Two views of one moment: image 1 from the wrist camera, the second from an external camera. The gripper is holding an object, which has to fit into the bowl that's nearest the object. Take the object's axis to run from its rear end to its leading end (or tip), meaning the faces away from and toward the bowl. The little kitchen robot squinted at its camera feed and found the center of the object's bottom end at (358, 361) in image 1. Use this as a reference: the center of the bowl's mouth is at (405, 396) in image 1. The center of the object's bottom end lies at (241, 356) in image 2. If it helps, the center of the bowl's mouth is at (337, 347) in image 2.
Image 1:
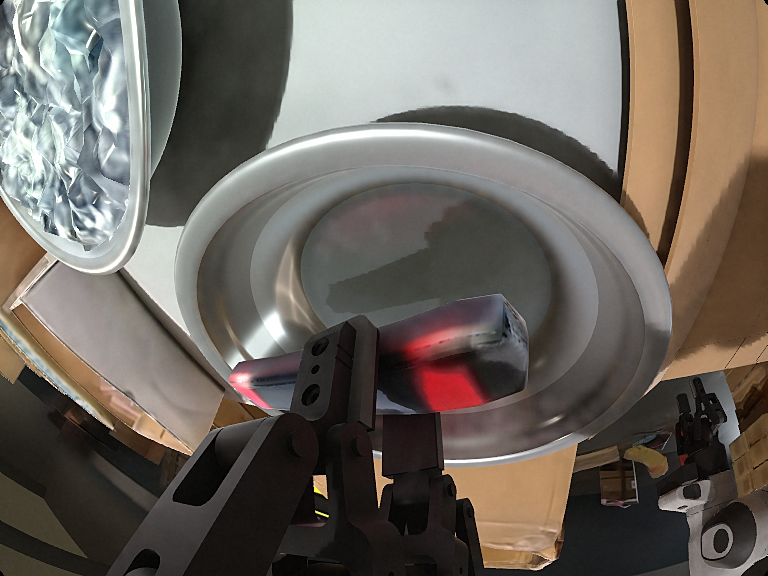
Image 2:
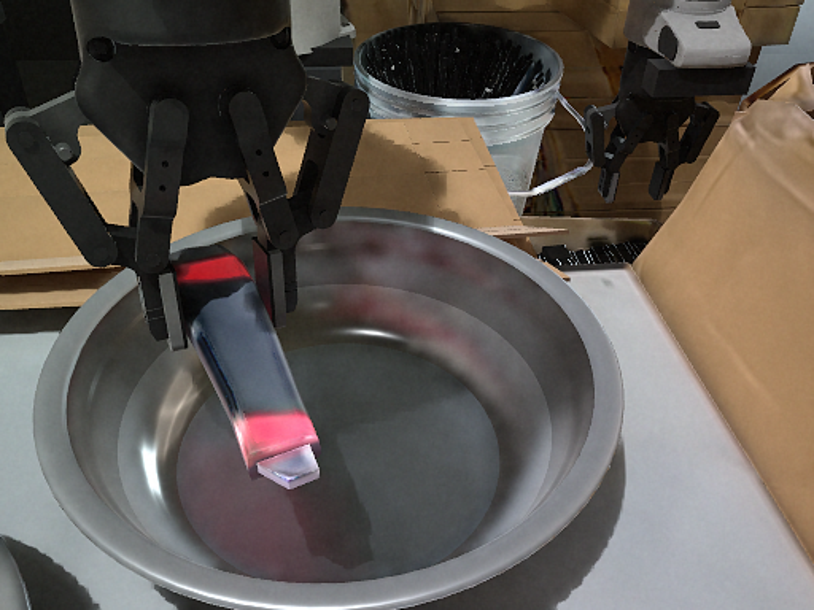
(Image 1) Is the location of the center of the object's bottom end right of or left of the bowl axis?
left
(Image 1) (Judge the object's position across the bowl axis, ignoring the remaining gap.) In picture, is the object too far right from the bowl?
No
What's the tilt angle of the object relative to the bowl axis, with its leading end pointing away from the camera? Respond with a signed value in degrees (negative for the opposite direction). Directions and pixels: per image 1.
0
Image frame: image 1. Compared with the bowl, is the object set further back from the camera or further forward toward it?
Further forward
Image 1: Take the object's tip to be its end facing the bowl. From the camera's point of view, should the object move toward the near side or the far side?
Toward the far side.
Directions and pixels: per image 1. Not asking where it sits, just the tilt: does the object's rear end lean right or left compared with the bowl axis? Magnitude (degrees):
left, 1°
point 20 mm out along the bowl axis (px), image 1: (399, 431)
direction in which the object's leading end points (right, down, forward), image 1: [0.22, -0.68, 0.70]
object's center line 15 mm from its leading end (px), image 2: (237, 330)
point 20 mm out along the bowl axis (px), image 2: (336, 313)
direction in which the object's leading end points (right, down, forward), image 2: [-0.02, 0.78, 0.63]
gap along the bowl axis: 7.5 mm
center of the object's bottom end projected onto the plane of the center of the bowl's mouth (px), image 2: (243, 369)
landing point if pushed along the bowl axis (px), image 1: (363, 346)
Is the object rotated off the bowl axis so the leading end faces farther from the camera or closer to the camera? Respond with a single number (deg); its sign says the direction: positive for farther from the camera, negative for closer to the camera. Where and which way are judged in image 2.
+1
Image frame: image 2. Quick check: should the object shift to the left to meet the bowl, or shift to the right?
It should shift to the right.
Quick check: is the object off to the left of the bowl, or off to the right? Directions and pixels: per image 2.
It's off to the left.
